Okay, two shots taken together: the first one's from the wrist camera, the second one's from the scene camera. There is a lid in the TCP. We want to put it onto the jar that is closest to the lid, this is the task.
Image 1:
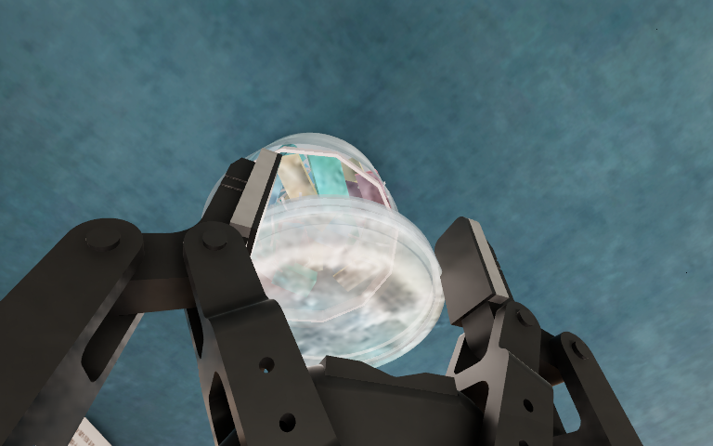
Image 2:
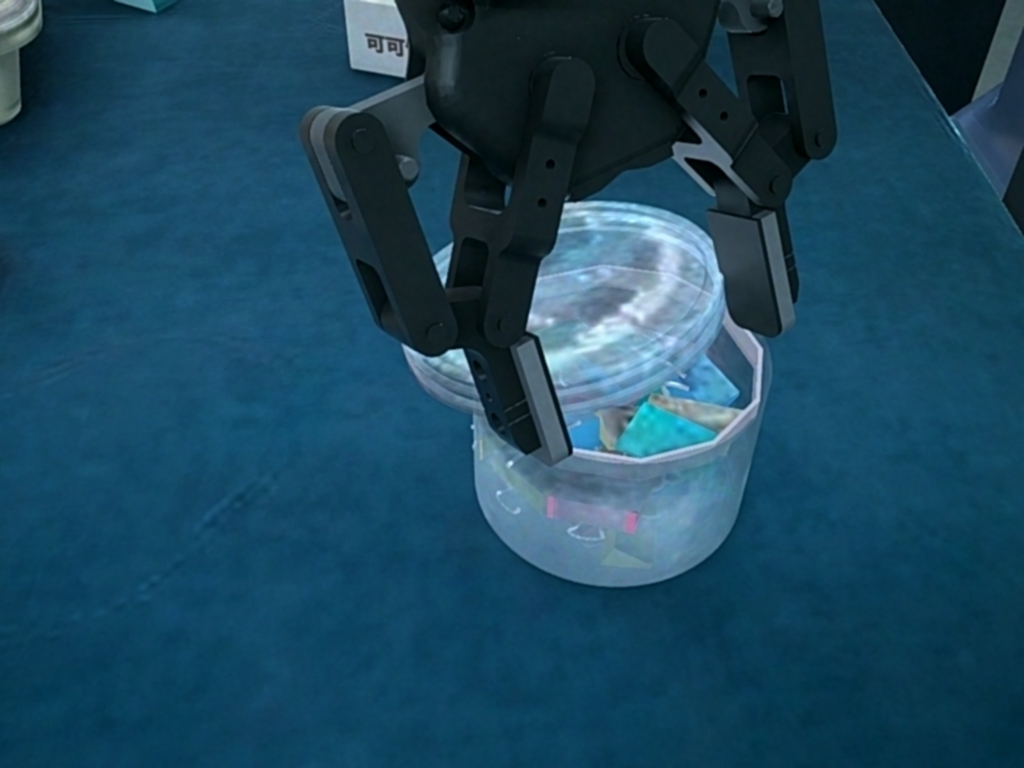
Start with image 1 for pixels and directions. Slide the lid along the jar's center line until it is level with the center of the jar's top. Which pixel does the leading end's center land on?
(329, 273)

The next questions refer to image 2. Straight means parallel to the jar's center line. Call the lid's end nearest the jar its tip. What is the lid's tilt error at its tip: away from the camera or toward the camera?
The tip is off by 6° toward the camera.

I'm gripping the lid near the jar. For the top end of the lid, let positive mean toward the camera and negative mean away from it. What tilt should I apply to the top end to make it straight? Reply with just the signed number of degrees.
6

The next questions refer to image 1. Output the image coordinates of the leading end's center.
(328, 291)

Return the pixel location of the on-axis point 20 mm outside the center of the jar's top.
(299, 265)

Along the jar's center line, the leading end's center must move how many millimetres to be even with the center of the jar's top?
16.4 mm

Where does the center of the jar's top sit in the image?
(304, 245)

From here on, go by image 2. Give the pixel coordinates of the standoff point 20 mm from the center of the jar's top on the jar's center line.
(625, 306)

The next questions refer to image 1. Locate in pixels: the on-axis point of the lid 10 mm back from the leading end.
(328, 308)

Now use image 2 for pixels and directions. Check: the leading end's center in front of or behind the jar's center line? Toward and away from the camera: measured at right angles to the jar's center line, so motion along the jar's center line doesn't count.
in front

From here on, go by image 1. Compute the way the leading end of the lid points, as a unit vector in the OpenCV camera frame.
[-0.08, -0.56, 0.82]

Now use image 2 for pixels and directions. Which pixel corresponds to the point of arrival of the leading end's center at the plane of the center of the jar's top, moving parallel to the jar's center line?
(560, 354)

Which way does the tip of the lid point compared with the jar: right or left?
Right

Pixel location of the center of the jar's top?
(620, 353)

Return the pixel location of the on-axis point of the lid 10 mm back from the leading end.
(557, 289)

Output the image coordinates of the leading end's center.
(562, 316)

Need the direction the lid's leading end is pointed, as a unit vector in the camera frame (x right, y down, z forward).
[0.20, 0.78, 0.60]

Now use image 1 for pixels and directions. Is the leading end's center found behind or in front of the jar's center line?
behind

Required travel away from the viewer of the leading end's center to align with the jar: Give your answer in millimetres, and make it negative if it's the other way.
-13.7
